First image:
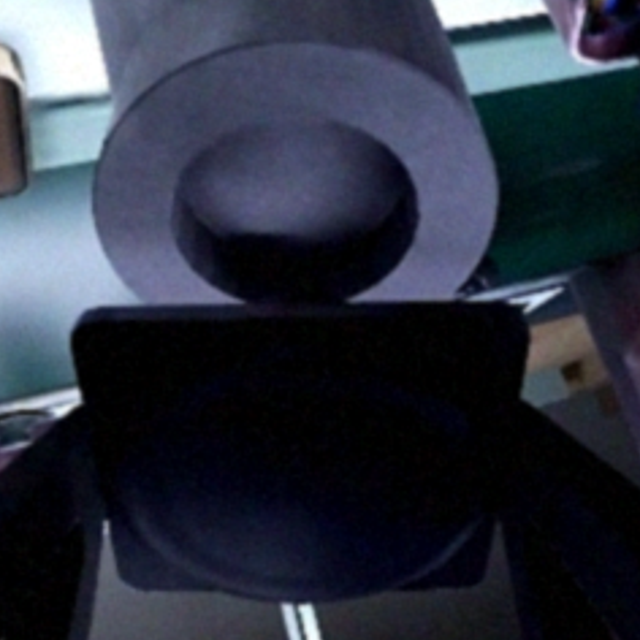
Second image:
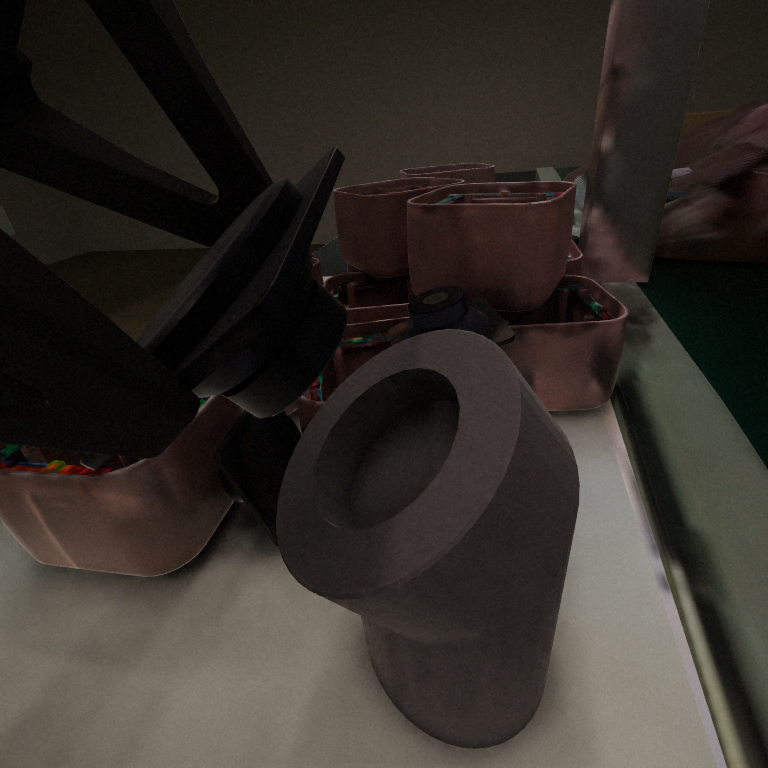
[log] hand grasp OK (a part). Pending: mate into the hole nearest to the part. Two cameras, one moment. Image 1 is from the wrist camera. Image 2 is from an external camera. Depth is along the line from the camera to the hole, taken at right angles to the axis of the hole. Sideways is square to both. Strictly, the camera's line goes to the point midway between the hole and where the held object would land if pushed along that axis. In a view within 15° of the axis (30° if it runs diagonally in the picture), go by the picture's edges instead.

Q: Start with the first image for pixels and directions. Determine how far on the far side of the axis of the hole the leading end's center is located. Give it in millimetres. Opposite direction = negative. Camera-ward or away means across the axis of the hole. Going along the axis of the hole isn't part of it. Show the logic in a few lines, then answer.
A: The first image: leading end at [297, 360], hole at [293, 220]
The second image: leading end at [300, 360], hole at [379, 440]
Let g be the gap along the axis, d the offset away from the first image's camera, and s the offset to the right in the first image
s ≈ -0.1 mm
In the first image it looks 20.8 mm out along the axis: 0.64 g + 0.77 d = 20.8
In the second image it looks 22.5 mm out along the axis: 0.81 g - 0.39 d + 0.45 s = 22.5
Solving: g = 29.2 mm, d = 2.8 mm
Final answer: 2.8
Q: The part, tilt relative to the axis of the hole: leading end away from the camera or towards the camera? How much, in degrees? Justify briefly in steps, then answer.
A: If it were straight, the part would be seen about 49° from end-on
It's seen about 45° from end-on
Its tail end leans 49 - 45 = 4° towards the camera, so its leading end points away from the camera
Final answer: Away, 4°
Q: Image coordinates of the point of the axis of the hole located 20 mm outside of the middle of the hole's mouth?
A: [296, 302]
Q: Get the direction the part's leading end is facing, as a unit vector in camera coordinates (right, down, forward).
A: [0.02, -0.53, 0.85]
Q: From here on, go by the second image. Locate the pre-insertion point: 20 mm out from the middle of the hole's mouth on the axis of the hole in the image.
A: [322, 392]
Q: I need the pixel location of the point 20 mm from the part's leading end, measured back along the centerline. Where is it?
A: [214, 294]
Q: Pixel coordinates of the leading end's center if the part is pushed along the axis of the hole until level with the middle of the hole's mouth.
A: [389, 437]
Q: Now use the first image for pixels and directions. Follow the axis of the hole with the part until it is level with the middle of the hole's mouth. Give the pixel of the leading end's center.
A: [293, 233]
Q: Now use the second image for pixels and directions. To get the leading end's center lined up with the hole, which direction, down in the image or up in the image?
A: Down
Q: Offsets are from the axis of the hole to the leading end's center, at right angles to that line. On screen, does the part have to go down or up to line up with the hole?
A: Down
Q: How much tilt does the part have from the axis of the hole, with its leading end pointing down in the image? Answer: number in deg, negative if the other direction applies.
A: -3
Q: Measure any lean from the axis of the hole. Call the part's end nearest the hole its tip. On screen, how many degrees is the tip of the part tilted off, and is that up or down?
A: 3°, up
